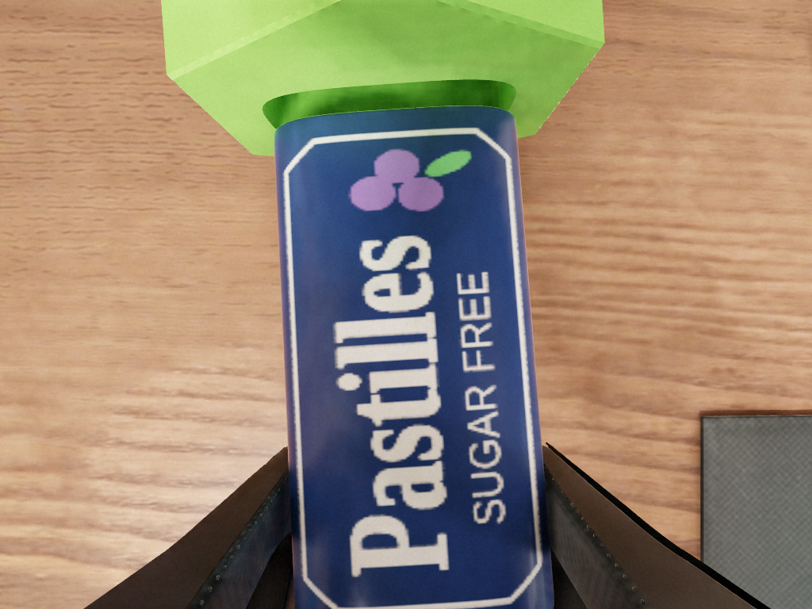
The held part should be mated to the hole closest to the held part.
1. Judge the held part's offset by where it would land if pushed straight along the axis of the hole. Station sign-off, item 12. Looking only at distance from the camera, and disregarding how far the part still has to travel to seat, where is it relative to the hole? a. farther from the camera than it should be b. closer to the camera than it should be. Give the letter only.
a
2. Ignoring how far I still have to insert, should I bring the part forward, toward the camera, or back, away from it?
I should bring it forward.
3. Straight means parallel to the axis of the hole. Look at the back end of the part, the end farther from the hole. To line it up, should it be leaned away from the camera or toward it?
Away
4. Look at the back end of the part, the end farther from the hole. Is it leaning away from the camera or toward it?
Toward it
